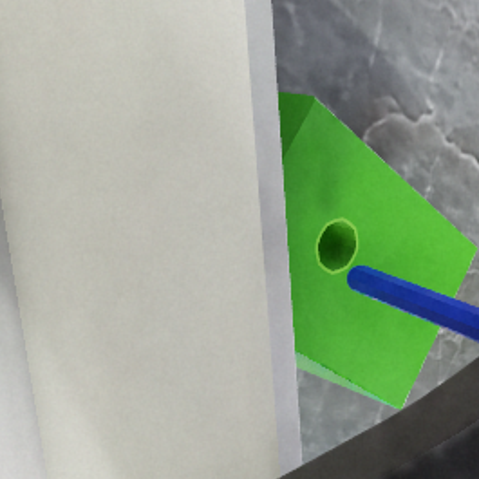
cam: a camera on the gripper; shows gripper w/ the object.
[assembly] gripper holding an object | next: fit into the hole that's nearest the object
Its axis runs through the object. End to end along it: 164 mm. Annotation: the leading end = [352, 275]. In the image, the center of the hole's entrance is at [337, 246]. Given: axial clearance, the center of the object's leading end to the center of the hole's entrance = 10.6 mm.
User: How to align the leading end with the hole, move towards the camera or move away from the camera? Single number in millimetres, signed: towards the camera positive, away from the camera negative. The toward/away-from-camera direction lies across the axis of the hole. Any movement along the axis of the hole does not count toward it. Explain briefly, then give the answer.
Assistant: Leading end at [352, 275], hole at [337, 246]
Gap along the axis ≈ 10.6 mm
Pushed straight in, it lands at [315, 264]
Its miss has a component of 16.3 px towards the camera
Scale that way ≈ 3.88 px/mm
Offset = 16.3 / 3.88 = 4.2 mm
Answer: -4.2
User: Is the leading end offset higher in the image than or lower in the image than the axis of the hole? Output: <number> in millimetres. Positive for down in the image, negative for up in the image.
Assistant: 4.6
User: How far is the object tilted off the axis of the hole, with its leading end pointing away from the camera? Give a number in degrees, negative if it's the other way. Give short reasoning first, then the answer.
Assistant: If it were straight, the object would be seen about 45° from end-on
It's seen about 37° from end-on
Its tail end leans 45 - 37 = 8° towards the camera, so its leading end points away from the camera
Answer: 8
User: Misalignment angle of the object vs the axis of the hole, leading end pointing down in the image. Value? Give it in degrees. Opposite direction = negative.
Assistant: -3
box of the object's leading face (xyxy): [342, 263, 363, 287]
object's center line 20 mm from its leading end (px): [420, 302]
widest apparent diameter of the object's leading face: 25 px
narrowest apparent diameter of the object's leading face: 20 px
